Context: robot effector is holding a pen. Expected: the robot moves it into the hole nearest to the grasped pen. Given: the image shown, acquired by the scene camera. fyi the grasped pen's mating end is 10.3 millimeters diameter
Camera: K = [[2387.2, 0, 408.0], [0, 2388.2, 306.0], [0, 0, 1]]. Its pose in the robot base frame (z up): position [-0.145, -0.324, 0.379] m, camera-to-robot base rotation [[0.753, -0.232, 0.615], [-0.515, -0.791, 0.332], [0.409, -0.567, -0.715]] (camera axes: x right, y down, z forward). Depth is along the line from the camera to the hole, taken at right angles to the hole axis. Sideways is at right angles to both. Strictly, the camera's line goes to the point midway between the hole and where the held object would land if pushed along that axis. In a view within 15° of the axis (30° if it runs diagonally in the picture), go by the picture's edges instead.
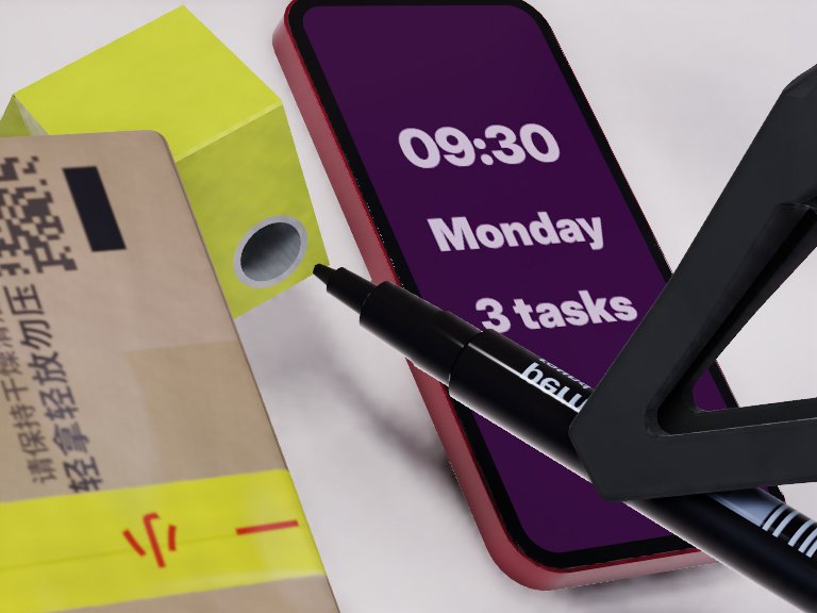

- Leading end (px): [312, 266]
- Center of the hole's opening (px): [270, 252]
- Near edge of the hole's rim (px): [253, 234]
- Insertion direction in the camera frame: [-0.52, -0.52, 0.68]
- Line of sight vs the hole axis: 44°
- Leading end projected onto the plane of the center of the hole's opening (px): [307, 260]
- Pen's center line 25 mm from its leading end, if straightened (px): [382, 339]

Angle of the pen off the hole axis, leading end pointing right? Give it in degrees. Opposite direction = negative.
-14

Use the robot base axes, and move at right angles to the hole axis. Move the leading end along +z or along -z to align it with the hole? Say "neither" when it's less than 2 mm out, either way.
+z

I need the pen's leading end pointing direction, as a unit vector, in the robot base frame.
[-0.24, 0.91, -0.34]

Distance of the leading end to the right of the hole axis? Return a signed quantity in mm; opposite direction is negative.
4

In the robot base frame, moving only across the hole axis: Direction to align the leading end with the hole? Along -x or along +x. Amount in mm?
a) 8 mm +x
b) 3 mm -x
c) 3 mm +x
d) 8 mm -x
d

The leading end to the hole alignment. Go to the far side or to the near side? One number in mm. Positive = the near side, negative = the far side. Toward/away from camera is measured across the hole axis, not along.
8

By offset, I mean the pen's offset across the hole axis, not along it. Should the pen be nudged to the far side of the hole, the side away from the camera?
No

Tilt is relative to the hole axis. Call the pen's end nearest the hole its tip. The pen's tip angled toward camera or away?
toward

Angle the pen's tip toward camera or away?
away

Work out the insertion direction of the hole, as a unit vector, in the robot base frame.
[0.15, 0.91, -0.40]

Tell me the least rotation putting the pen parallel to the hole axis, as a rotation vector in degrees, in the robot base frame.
[-3, -8, -20]
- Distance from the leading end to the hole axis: 9 mm
